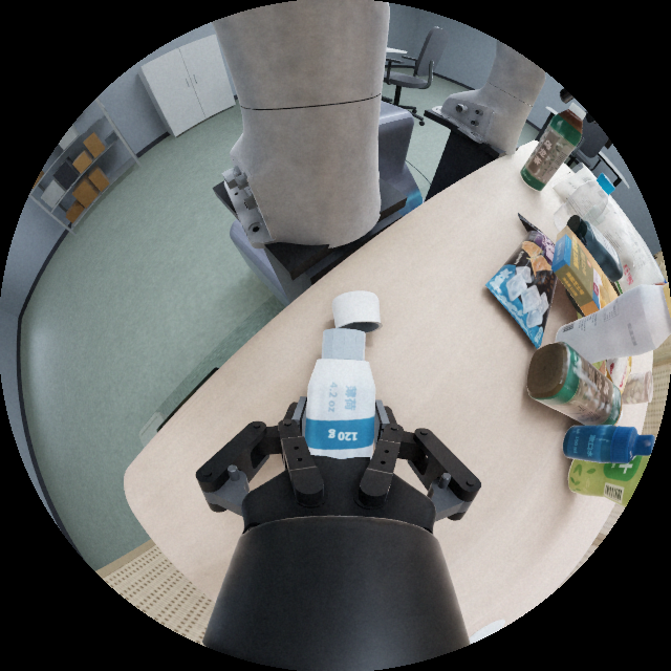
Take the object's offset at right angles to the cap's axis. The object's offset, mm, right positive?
-11 mm

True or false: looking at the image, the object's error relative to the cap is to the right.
False

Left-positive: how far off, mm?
11 mm

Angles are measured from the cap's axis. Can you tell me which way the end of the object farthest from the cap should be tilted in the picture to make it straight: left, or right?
Right

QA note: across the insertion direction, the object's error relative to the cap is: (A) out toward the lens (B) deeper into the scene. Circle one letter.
A

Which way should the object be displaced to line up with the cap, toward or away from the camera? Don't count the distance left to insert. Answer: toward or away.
away

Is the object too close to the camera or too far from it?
Too close

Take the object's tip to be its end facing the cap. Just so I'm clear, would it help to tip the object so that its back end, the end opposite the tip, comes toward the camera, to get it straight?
Yes

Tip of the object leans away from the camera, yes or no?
No
